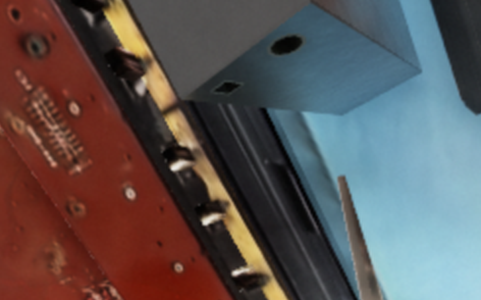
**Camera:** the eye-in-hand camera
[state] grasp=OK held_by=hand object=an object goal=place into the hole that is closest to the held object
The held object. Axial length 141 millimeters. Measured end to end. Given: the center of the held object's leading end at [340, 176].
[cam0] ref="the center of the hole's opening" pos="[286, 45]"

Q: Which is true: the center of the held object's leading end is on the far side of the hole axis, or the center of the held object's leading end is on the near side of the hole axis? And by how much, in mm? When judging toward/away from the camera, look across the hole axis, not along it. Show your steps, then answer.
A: Leading end at [340, 176], hole at [286, 45]
Gap along the axis ≈ 28.2 mm
Pushed straight in, it lands at [283, 41]
Its miss has a component of 4.5 px to the near side
Scale that way ≈ 2.43 px/mm
Offset = 4.5 / 2.43 = 1.9 mm
Answer: near side, 1.9 mm
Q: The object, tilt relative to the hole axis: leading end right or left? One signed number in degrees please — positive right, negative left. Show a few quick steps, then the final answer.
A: Leading end at [340, 176]
20 mm back along its center line: [362, 261]
If it were straight, that would be at [374, 256]
The difference has a component of 13.1 px left
At about 4.18 px/mm, that's 13.1 / 4.18 = 3.1 mm
Its tail end leans asin(3.1 / 20) = 9° that way, so its leading end points right
Answer: +9
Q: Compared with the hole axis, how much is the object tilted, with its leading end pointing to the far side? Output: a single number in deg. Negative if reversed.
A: +10
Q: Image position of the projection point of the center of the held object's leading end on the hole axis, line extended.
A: [342, 176]
